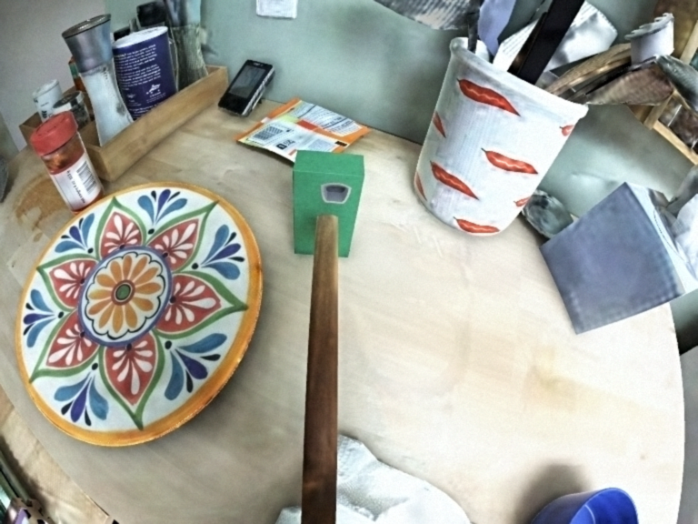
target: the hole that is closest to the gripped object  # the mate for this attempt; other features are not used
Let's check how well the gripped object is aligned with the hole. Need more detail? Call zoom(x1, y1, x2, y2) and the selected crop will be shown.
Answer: zoom(260, 160, 390, 290)
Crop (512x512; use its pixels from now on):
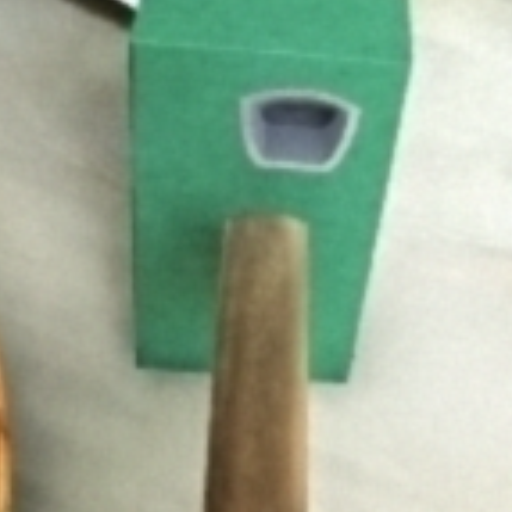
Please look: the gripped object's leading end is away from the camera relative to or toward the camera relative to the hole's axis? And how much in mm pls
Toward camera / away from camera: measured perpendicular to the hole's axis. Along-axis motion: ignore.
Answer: 7 mm away
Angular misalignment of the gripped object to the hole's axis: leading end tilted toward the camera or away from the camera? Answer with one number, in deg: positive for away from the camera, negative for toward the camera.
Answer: 0
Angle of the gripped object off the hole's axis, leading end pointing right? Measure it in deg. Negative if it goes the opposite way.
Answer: -1
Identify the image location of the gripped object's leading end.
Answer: x=265, y=235
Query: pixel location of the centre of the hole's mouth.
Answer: x=297, y=130
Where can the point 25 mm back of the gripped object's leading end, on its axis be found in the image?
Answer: x=260, y=347
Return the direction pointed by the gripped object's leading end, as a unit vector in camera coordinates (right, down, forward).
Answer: [-0.01, -0.82, 0.57]
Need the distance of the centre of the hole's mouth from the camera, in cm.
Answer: 22.7 cm
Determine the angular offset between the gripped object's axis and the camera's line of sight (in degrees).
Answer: 47
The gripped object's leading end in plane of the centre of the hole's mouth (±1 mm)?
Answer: no
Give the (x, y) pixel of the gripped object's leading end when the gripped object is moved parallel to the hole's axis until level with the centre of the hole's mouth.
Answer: x=270, y=157
